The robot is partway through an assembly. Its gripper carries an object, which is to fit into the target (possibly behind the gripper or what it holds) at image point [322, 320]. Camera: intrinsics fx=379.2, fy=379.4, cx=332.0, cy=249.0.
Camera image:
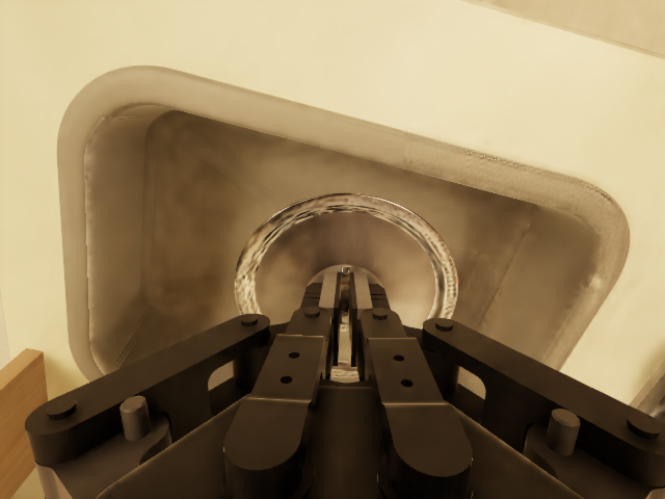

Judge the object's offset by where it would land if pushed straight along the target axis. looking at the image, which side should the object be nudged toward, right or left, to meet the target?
left
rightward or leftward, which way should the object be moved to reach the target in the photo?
leftward
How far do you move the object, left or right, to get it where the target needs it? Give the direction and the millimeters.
9.8 mm left
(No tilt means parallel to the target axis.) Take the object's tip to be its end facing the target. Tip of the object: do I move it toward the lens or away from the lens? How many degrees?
Away from the lens, 4°
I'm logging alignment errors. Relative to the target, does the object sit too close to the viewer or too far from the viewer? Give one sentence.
It sits too close to the viewer.
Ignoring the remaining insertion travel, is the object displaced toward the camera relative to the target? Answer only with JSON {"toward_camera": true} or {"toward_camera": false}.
{"toward_camera": true}
